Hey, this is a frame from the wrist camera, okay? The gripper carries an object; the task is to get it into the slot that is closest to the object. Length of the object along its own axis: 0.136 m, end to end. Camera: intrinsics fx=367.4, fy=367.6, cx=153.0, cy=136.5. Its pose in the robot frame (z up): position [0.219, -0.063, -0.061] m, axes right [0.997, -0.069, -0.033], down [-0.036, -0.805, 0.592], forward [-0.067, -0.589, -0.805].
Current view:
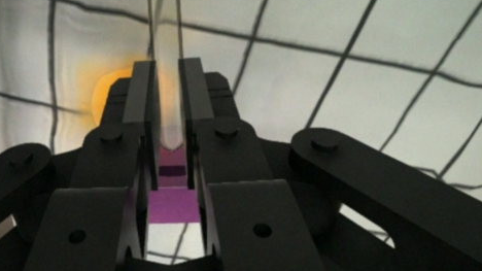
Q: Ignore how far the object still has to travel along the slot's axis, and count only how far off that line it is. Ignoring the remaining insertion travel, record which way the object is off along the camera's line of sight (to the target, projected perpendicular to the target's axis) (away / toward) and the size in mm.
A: Toward, 5.2 mm
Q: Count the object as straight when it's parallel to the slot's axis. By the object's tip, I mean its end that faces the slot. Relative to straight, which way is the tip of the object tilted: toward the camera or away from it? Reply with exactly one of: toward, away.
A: toward
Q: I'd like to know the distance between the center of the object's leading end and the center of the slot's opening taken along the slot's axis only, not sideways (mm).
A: 14.2
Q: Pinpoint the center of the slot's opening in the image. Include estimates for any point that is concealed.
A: (173, 171)
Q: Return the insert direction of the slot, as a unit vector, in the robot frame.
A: [0.00, -1.00, 0.00]
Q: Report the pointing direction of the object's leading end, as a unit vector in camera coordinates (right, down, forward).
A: [0.07, 0.92, 0.40]
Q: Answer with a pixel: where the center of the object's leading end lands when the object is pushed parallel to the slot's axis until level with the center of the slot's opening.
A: (173, 180)
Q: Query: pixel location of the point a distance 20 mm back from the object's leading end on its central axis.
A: (169, 96)
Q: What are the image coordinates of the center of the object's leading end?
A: (172, 150)
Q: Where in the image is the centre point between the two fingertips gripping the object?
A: (169, 97)
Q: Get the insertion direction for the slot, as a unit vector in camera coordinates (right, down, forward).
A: [0.07, 0.81, 0.59]
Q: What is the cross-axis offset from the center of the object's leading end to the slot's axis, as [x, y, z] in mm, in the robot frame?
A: [-0.2, 0.0, -5.2]
